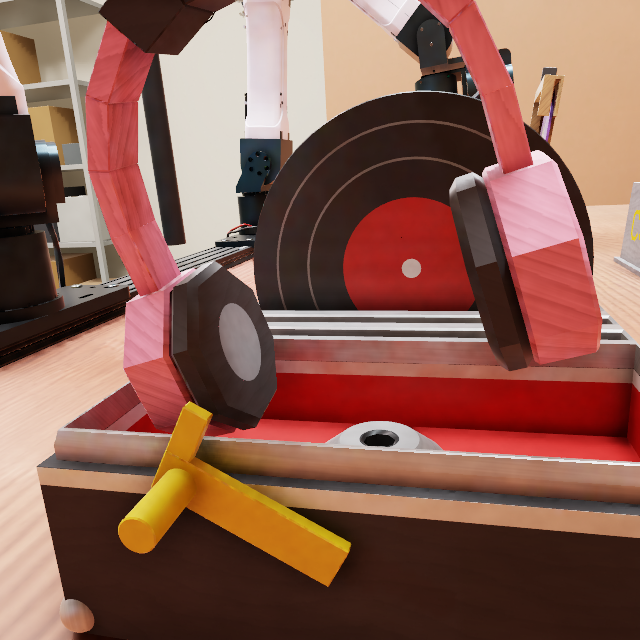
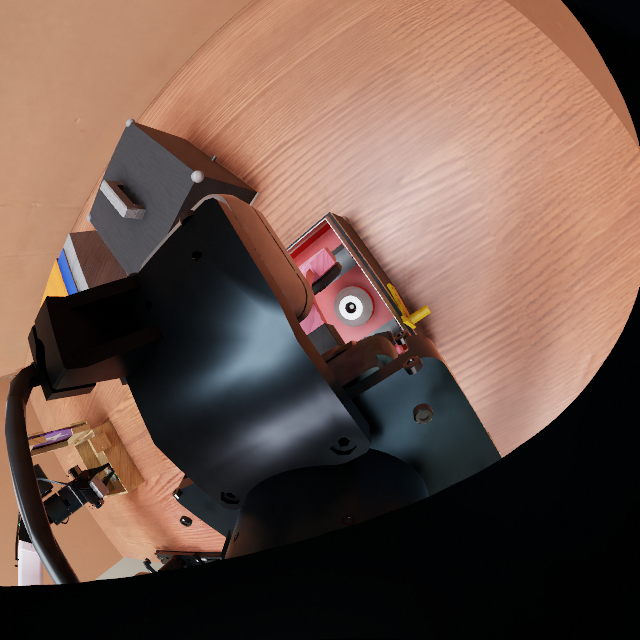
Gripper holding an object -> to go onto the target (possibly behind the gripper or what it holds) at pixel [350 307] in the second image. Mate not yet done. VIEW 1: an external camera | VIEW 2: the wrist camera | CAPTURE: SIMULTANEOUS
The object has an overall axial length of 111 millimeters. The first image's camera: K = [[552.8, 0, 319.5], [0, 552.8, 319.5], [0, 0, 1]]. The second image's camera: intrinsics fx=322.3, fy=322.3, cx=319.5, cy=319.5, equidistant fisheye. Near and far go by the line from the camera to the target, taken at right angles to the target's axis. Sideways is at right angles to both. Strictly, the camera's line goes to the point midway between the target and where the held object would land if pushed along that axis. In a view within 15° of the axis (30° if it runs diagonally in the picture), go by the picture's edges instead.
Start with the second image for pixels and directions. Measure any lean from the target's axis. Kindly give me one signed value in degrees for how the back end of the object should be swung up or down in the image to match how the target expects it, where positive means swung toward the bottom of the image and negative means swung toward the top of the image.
-15°
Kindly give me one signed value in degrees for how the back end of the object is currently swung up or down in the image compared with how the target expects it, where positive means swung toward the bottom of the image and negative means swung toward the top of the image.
+15°
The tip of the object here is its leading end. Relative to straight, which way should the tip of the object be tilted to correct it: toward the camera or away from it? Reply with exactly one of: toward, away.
toward
